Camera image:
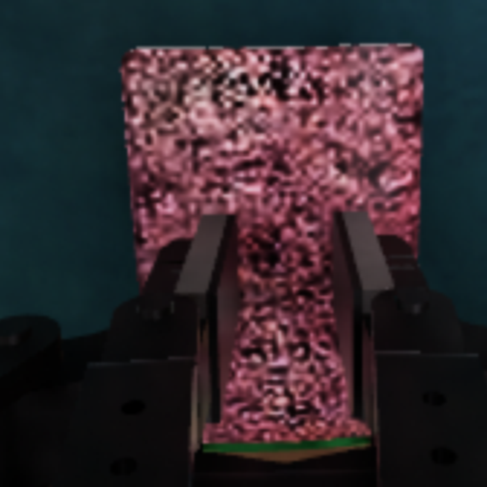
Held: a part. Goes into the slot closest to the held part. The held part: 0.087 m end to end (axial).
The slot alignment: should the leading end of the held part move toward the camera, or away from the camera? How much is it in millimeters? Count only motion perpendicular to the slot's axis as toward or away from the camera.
toward, 0.6 mm
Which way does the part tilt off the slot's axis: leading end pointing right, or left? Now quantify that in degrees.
0°
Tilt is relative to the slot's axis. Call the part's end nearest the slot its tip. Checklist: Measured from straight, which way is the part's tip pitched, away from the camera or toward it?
The tip is pitched 4° away from the camera.
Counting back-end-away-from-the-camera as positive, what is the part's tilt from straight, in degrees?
-4 degrees
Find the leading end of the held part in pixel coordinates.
[282, 438]
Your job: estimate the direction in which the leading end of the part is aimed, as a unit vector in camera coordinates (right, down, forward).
[0.01, 0.96, 0.27]
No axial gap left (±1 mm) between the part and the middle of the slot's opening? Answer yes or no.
yes
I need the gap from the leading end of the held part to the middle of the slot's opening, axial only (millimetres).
0.7 mm
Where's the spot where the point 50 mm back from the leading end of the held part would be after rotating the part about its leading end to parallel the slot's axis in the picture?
[277, 222]
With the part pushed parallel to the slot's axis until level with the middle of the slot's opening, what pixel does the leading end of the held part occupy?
[282, 441]
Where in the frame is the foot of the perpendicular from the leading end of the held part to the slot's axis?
[279, 440]
